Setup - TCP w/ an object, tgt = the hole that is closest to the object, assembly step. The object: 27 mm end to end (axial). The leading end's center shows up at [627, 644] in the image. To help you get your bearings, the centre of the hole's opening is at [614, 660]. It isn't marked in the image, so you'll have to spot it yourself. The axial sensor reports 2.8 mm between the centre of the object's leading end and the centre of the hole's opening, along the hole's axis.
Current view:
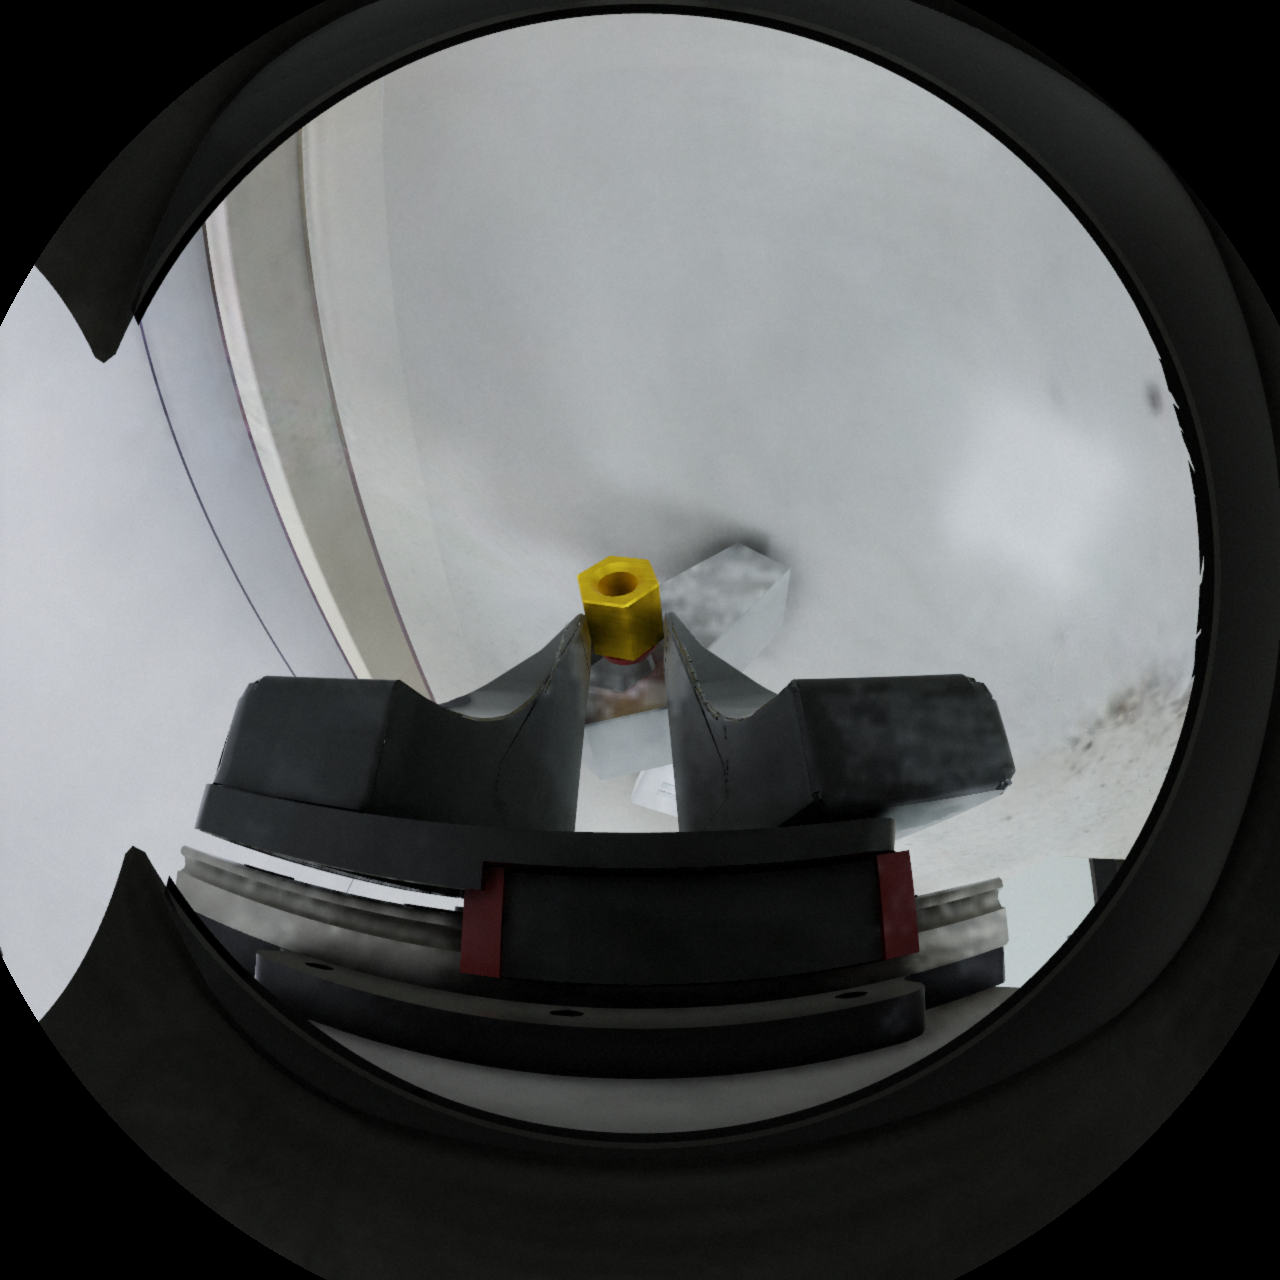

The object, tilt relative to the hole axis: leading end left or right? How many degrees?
1° right

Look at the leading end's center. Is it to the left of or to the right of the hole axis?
right

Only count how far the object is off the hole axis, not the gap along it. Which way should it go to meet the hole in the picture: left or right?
Left

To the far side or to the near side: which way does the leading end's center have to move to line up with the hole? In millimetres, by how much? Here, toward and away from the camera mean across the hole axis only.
3 mm to the near side

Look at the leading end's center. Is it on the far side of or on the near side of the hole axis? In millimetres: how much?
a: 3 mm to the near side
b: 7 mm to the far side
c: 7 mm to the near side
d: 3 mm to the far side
d
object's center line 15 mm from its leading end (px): [621, 609]
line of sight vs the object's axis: 45°
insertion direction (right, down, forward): [0.08, 0.71, 0.70]
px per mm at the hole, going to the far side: 2.3
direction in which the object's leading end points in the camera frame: [0.10, 0.70, 0.71]
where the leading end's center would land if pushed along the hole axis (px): [628, 650]
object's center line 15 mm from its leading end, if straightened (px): [622, 609]
